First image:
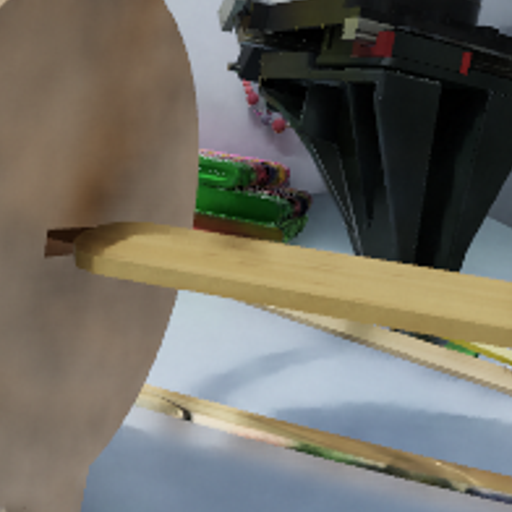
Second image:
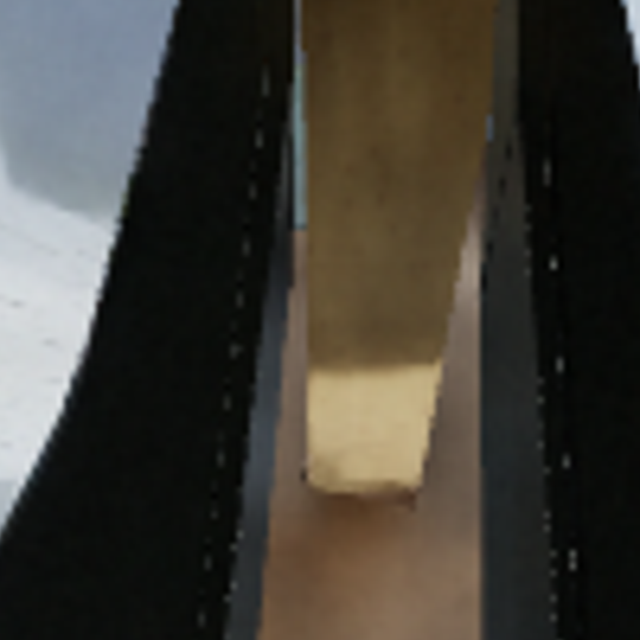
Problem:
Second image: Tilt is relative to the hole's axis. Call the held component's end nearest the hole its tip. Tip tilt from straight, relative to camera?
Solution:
3° away from the camera.
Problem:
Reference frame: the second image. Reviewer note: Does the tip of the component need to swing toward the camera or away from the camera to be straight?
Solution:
The tip needs to swing 3° toward the camera.
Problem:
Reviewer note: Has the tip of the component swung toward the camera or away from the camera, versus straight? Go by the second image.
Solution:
The tip has swung 3° away from the camera.
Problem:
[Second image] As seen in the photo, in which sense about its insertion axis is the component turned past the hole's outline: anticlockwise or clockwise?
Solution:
anticlockwise
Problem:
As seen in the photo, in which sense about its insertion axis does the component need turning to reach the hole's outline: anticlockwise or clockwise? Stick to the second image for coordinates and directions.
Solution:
clockwise
